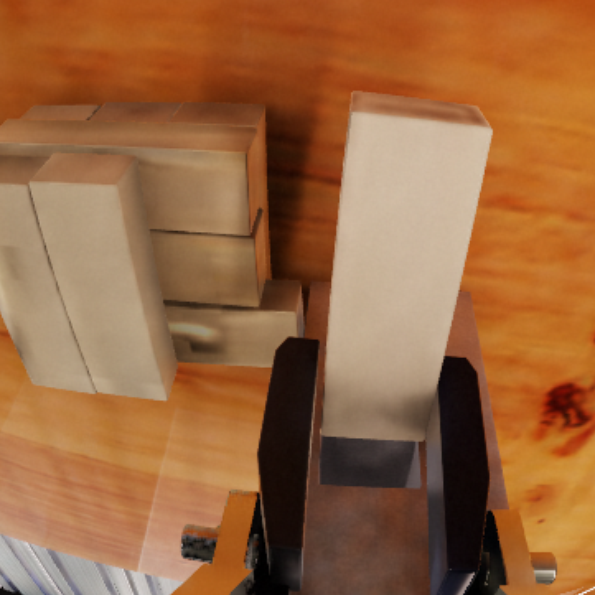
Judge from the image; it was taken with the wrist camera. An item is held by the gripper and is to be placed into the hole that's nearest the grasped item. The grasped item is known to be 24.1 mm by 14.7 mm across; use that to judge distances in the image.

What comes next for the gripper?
Swing the item's rear end 7.9° nearer to the camera, pivoting on its leading end. Move the item 0.8 mm to the right and 3.4 mm nearer to the camera. Then guide it straight in.
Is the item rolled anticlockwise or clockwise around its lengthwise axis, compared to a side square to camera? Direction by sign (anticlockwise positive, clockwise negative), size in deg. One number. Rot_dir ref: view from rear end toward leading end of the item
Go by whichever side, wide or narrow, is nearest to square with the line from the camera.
7.4
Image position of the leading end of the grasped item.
(371, 417)
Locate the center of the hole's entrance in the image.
(369, 460)
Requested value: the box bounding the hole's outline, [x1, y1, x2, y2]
[317, 432, 421, 488]
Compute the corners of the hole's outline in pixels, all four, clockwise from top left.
(320, 432), (417, 436), (421, 488), (317, 484)
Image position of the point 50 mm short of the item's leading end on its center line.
(399, 233)
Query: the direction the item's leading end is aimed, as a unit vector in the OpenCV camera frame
[-0.15, 0.88, 0.44]
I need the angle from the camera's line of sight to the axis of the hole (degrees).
32.7°
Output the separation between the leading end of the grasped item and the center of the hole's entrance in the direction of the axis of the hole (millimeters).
13.6 mm
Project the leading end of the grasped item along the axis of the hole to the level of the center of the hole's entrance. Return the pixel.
(367, 448)
